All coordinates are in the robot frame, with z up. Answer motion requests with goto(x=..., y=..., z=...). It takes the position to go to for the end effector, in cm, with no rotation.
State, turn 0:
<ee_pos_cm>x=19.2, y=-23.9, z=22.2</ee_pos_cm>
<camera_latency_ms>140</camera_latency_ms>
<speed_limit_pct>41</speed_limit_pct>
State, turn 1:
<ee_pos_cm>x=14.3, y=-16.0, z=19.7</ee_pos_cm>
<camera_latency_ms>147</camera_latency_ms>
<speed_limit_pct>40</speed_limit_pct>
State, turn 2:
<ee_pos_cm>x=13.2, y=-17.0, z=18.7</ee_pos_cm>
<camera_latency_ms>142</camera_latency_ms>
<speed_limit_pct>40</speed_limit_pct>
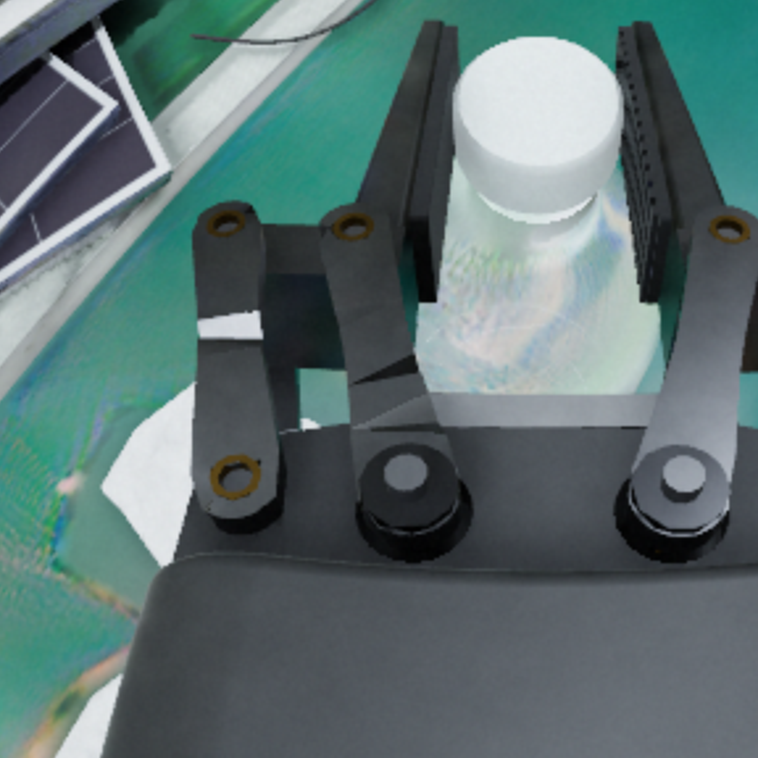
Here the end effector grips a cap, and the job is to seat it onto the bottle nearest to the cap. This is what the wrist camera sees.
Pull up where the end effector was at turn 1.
x=14.3, y=-16.0, z=19.7
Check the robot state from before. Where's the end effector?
x=13.2, y=-17.0, z=18.7
